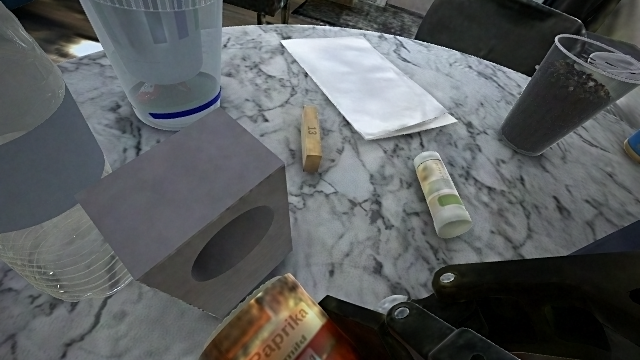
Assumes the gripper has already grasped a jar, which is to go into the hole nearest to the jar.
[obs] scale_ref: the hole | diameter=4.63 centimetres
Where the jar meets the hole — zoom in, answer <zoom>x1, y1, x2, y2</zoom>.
<zoom>0, 30, 330, 360</zoom>
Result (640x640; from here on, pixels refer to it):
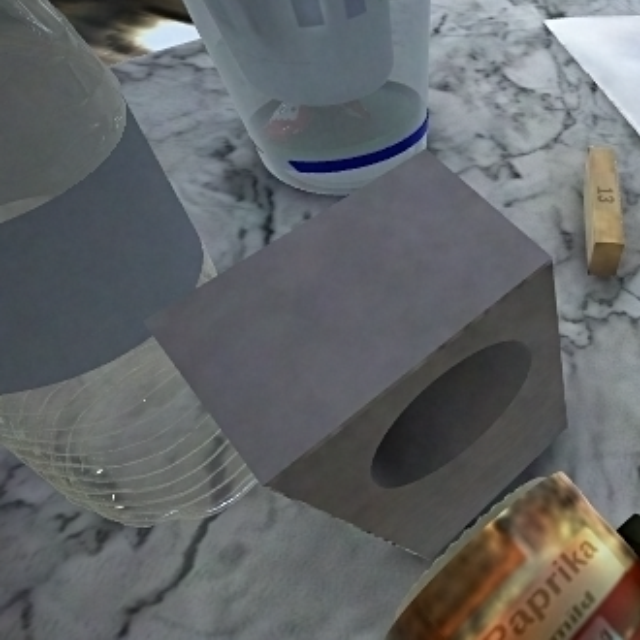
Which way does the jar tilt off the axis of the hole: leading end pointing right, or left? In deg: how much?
right, 1 degree
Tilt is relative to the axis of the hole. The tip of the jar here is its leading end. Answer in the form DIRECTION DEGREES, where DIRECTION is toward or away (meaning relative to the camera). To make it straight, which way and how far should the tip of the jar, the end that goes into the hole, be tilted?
away 3
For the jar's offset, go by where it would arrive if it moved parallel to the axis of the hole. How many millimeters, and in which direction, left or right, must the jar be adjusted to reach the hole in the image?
15.4 mm, right
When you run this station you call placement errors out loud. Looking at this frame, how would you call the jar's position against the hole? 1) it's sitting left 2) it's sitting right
1
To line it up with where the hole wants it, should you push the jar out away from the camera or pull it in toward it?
Push out
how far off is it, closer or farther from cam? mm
closer, 5.7 mm
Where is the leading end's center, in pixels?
[473, 541]
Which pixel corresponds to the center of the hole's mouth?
[459, 414]
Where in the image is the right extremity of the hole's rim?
[531, 350]
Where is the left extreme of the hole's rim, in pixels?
[377, 486]
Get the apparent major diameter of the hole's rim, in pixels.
206 px
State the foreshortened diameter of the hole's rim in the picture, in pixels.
72 px
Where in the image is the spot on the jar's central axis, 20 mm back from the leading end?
[537, 618]
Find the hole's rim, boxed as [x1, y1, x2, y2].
[370, 340, 531, 488]
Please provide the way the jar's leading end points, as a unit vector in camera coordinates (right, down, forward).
[-0.71, -0.65, 0.28]
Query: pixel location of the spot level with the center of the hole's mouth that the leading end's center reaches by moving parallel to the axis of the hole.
[399, 454]
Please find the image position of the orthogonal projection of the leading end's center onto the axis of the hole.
[531, 491]
